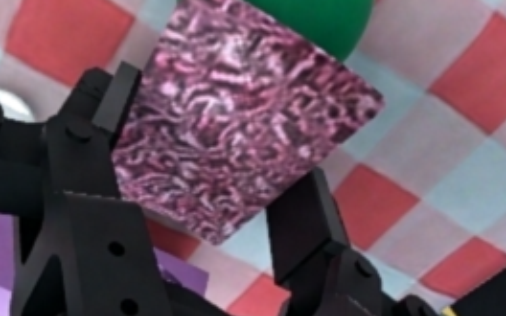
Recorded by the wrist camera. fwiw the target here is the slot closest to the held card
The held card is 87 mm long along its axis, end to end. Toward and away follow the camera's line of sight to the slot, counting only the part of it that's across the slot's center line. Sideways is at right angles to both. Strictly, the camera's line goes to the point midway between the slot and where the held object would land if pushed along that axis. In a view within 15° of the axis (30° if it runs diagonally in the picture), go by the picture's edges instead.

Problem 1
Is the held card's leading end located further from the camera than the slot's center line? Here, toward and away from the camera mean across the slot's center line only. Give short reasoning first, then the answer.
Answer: Leading end at x=154, y=213, slot at x=123, y=252
Gap along the axis ≈ 29.3 mm
Pushed straight in, it lands at x=128, y=246
Its miss has a component of 7.7 px further from the camera
Scale that way ≈ 2.03 px/mm
Offset = 7.7 / 2.03 = 3.8 mm
So: Yes
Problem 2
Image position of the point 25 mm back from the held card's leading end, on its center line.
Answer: x=183, y=178
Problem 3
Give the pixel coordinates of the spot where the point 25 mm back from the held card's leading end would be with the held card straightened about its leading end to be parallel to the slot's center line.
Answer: x=181, y=177
